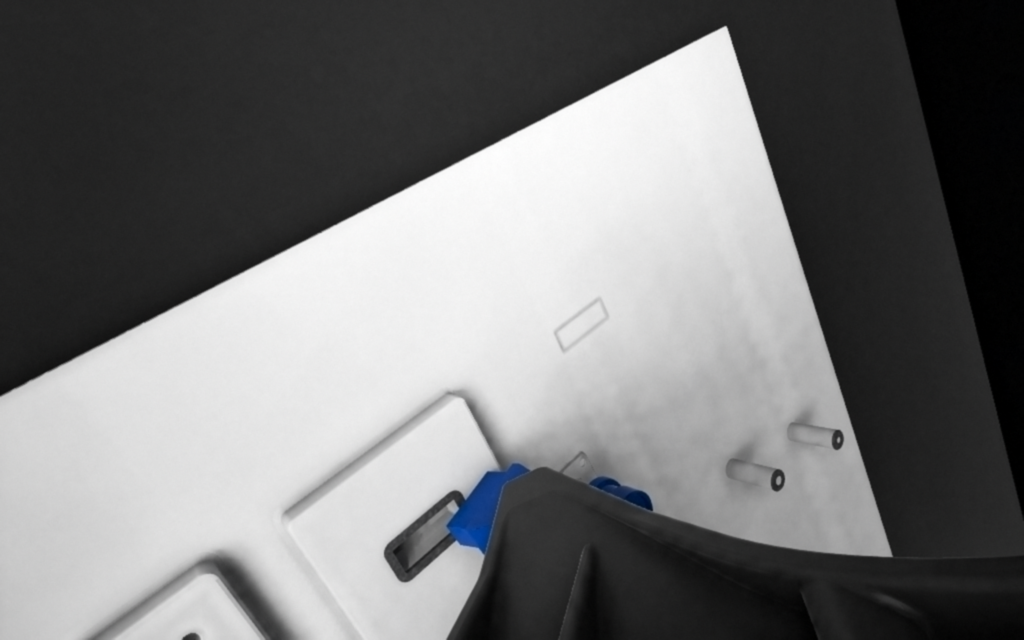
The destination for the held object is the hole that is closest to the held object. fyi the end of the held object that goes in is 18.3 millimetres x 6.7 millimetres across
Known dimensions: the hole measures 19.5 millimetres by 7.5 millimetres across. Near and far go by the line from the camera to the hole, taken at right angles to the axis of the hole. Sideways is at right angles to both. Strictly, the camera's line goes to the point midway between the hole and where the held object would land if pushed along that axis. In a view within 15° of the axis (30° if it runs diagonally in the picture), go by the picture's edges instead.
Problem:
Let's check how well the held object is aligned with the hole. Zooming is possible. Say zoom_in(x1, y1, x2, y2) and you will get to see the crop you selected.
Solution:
zoom_in(360, 400, 570, 610)
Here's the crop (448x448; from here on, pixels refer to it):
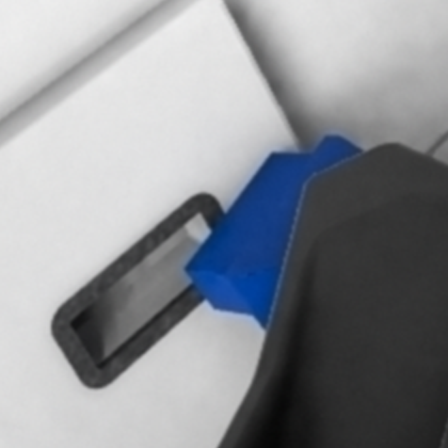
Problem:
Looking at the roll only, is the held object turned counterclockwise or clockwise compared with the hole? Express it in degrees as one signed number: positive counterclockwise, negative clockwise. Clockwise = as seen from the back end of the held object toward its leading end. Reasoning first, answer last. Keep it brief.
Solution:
Across its leading end, its midline runs from [199, 289] to [286, 171]
Matched to the hole, that would run from [195, 284] to [289, 176]
So it's rolled about 5° counterclockwise
Answer: 5
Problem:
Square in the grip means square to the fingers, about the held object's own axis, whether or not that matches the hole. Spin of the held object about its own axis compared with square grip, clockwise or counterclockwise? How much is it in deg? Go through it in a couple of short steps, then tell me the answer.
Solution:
Across its leading end, its midline runs from [199, 289] to [286, 171]
Square in the fingers, that would run from [206, 298] to [279, 163]
So it's rolled about 9° clockwise
Answer: 9° clockwise
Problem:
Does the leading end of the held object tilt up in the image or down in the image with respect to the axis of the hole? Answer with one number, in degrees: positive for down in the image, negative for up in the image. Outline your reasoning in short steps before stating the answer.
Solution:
Leading end at [244, 228]
10 mm back along its center line: [301, 233]
If it were straight, that would be at [289, 252]
The difference has a component of 23.4 px up in the image
At about 9.28 px/mm, that's 23.4 / 9.28 = 2.5 mm
Its back end leans asin(2.5 / 10) = 14° that way, so its leading end points down in the image
Answer: 14
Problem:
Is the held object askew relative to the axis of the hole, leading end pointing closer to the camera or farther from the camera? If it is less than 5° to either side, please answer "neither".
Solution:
neither
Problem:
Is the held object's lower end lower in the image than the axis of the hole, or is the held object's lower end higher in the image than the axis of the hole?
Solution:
Higher
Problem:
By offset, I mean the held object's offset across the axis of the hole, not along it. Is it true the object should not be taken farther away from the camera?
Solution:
Yes
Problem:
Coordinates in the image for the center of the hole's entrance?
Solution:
[151, 288]
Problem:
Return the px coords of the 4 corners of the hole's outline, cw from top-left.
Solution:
[68, 321], [202, 209], [229, 257], [99, 371]
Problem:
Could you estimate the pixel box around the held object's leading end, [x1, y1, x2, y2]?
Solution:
[183, 151, 300, 310]
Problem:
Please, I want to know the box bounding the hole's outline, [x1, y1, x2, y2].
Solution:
[68, 209, 229, 371]
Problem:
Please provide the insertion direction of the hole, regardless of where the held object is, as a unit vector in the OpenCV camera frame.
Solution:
[-0.55, -0.02, 0.83]
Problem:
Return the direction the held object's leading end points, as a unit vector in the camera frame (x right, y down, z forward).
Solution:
[-0.69, 0.16, 0.71]
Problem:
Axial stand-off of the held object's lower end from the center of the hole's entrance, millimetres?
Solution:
2.9 mm
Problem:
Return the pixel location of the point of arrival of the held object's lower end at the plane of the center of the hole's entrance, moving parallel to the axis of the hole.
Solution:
[231, 221]
